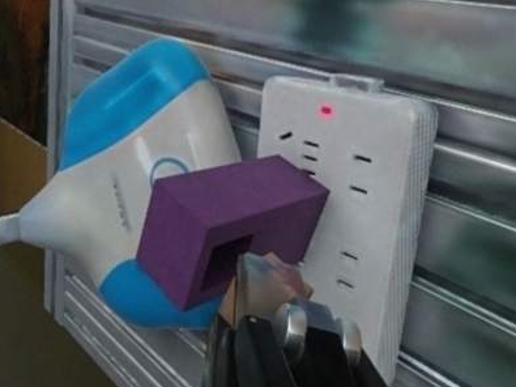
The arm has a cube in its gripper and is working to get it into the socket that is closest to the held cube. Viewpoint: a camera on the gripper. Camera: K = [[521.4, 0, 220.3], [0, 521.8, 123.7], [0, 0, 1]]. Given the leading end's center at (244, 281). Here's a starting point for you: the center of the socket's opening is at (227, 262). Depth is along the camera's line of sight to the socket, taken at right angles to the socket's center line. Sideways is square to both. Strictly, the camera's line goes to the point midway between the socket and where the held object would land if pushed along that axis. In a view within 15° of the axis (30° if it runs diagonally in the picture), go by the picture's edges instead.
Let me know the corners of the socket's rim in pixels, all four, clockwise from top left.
(213, 247), (254, 232), (239, 276), (198, 293)
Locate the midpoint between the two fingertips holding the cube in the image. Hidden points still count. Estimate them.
(252, 292)
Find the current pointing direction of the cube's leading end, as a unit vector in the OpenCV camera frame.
[-0.68, -0.53, 0.51]
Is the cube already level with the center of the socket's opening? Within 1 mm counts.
No
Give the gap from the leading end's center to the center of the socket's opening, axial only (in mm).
12.4
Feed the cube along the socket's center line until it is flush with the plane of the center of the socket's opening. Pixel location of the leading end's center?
(221, 258)
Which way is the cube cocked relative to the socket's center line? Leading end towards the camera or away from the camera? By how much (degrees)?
8 degrees towards
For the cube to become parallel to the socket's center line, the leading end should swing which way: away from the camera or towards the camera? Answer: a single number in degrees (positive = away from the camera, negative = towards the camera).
8
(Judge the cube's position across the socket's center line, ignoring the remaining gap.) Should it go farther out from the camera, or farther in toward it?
Farther out from the camera, 4.9 mm.
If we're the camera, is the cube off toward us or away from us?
toward us
